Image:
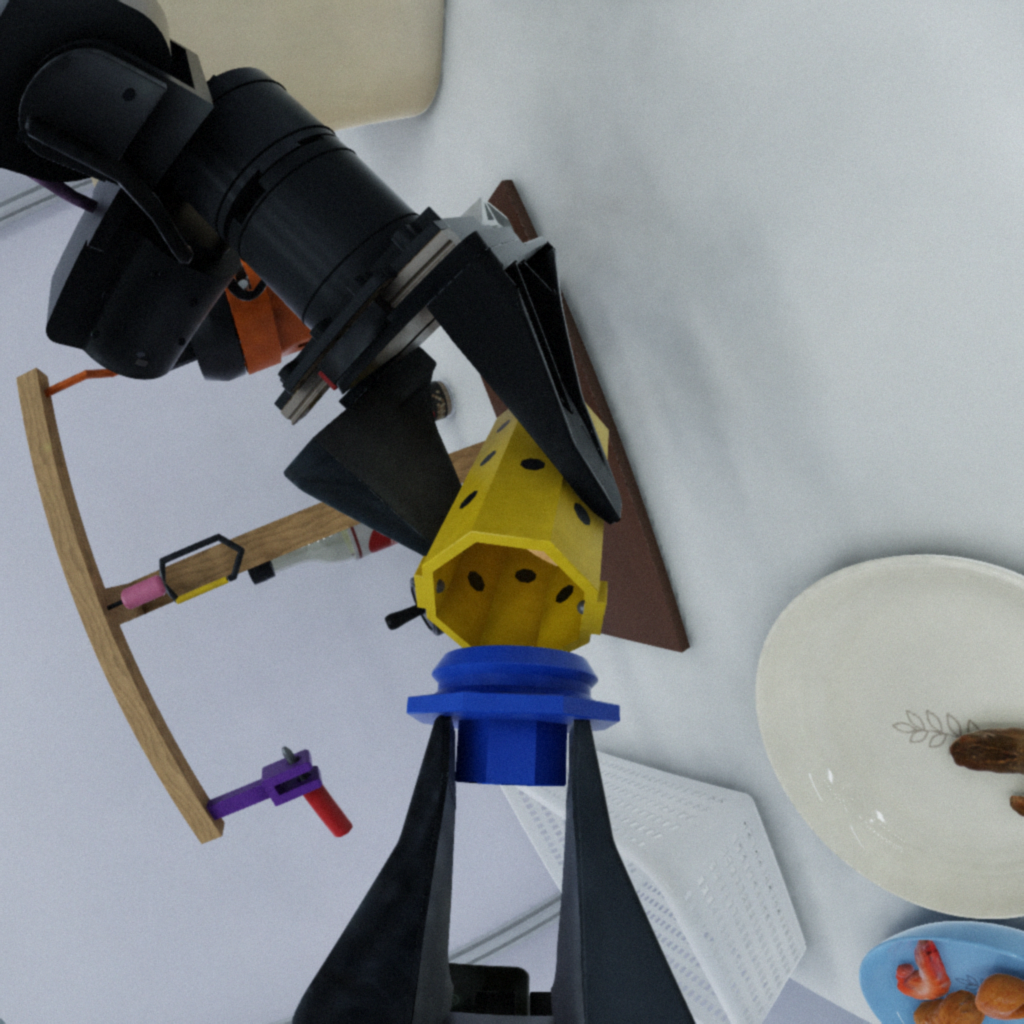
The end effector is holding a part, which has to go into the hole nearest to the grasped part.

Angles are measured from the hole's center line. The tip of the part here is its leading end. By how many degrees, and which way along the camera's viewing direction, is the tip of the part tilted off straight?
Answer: 27° toward the camera

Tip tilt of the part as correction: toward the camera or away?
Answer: As correction, the tip should be tilted 27° away from the camera.

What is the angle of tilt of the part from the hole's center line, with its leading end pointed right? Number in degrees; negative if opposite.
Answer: -11

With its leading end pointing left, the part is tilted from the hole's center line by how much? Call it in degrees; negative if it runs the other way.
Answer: 11

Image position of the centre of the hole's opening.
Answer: (507, 607)

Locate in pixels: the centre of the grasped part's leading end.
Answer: (515, 662)

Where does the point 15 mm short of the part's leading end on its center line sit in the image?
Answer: (512, 725)

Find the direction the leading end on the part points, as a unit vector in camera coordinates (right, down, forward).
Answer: [0.04, -0.88, 0.48]

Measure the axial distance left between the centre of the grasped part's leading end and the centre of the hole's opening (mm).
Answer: 18.7
